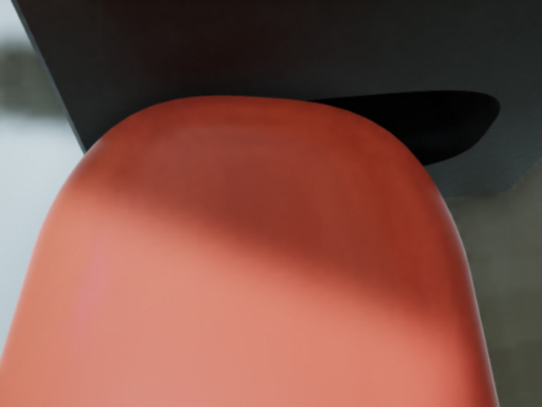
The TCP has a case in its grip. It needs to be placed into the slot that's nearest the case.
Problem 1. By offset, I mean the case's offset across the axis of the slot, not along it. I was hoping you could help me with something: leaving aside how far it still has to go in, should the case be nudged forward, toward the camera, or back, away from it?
back
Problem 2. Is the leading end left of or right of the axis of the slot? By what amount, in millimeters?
9 mm left
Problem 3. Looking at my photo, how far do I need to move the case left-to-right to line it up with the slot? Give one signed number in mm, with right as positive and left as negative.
+9 mm
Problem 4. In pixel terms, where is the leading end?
[259, 118]
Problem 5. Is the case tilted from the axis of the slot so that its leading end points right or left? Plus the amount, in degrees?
10 degrees right
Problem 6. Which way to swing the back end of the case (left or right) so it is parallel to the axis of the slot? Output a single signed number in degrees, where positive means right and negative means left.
+10
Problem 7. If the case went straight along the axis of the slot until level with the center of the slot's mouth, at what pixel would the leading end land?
[254, 88]
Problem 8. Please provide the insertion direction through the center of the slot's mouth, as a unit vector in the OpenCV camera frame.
[-0.15, -0.89, 0.43]
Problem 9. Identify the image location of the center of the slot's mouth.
[349, 141]
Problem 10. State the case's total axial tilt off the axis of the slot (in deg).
10
